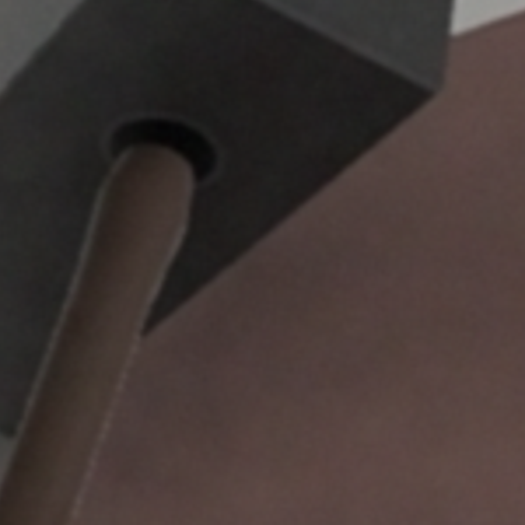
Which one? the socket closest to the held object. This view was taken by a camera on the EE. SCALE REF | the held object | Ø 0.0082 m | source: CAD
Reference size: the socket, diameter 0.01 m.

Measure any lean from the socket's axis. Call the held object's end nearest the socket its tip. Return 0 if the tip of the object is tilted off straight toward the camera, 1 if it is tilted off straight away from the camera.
1
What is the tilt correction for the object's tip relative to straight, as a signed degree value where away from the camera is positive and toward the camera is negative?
-2.1°
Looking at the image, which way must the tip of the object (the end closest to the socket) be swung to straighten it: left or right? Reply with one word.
left
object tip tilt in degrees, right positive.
6.7
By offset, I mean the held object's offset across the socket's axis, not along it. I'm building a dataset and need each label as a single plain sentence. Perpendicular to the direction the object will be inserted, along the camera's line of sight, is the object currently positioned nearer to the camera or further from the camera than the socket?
It is positioned nearer to the camera.
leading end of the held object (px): (157, 169)
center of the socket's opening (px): (162, 152)
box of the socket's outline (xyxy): [109, 118, 216, 185]
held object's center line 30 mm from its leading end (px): (59, 437)
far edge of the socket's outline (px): (156, 184)
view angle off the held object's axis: 51.8 degrees
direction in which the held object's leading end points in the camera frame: [0.27, -0.80, 0.53]
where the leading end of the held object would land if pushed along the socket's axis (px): (165, 131)
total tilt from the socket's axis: 7.1 degrees
